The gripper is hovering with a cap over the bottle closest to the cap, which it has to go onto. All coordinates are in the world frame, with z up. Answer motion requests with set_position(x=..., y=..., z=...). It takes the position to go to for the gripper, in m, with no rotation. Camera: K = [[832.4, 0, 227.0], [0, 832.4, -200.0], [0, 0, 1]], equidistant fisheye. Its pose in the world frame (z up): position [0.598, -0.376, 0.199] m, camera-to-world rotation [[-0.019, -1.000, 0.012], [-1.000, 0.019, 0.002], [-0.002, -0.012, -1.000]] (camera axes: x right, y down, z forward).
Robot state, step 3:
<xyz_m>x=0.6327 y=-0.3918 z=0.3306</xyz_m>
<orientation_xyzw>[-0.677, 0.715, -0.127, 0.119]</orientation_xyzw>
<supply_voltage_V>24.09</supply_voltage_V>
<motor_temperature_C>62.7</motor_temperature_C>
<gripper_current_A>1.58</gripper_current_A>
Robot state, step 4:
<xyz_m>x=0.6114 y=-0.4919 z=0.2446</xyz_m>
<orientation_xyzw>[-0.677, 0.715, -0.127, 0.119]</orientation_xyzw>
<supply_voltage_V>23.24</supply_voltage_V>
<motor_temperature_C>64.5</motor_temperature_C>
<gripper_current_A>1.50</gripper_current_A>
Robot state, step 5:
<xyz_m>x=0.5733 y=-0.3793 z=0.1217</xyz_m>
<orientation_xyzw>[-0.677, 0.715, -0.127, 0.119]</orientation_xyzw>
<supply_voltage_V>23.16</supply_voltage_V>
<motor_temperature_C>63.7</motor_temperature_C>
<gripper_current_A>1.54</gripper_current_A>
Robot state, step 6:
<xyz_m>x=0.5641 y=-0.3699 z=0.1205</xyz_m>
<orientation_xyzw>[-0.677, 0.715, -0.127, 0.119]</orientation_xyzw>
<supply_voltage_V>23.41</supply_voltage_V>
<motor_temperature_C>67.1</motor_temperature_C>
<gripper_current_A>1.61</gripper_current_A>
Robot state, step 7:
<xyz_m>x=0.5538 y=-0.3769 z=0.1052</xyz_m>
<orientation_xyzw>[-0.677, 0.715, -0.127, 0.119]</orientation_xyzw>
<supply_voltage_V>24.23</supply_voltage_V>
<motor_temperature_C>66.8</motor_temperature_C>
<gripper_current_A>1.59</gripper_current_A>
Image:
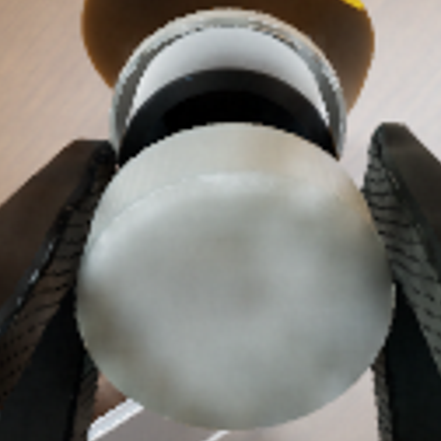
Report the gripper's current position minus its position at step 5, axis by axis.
x=-0.0195 y=0.0024 z=-0.0165
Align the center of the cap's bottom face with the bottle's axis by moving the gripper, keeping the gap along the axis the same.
set_position(x=0.5610, y=-0.3765, z=0.1052)
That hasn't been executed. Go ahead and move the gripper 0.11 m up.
set_position(x=0.5538, y=-0.3769, z=0.2152)
